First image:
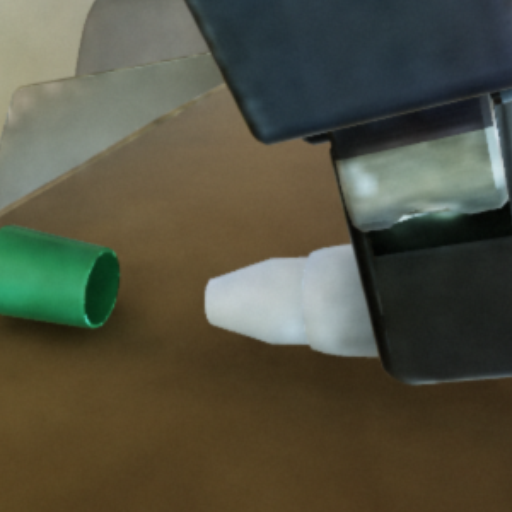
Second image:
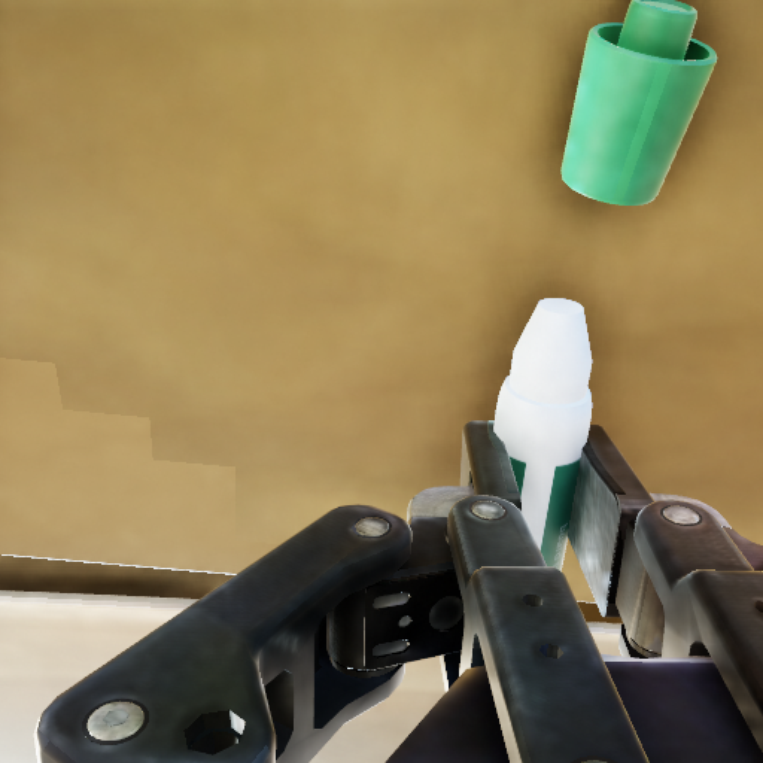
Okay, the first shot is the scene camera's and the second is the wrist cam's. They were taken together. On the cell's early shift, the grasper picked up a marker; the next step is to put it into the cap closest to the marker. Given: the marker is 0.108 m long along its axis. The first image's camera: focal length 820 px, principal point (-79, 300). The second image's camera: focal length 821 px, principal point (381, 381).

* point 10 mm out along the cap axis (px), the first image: (150, 298)
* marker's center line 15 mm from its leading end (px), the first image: (304, 300)
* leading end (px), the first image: (212, 301)
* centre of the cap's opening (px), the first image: (102, 288)
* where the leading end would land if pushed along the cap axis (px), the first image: (95, 279)
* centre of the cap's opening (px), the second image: (608, 184)
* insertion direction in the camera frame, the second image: [0.13, -0.79, -0.60]
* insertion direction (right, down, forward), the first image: [-0.78, -0.19, 0.59]
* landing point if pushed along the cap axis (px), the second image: (596, 189)
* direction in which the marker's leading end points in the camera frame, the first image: [-0.79, 0.01, 0.61]
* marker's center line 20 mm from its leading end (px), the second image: (544, 403)

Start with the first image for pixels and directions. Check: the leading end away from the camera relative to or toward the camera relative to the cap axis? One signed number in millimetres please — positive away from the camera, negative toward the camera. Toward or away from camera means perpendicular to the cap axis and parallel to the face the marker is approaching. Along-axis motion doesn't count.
-4

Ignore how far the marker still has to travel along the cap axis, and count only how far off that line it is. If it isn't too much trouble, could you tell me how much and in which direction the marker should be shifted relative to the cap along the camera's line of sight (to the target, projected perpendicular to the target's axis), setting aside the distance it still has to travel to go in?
4 mm away from the camera
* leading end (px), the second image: (560, 305)
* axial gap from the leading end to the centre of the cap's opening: 23 mm

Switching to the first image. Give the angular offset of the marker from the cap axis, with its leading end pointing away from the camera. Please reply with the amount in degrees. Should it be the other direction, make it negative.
+1
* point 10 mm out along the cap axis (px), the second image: (591, 237)

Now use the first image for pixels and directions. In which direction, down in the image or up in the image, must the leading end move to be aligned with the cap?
down

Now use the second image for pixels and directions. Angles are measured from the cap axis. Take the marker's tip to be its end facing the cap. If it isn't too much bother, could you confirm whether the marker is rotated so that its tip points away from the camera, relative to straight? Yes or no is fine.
Yes

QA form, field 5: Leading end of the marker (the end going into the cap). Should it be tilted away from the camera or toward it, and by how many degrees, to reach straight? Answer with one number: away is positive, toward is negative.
-9°
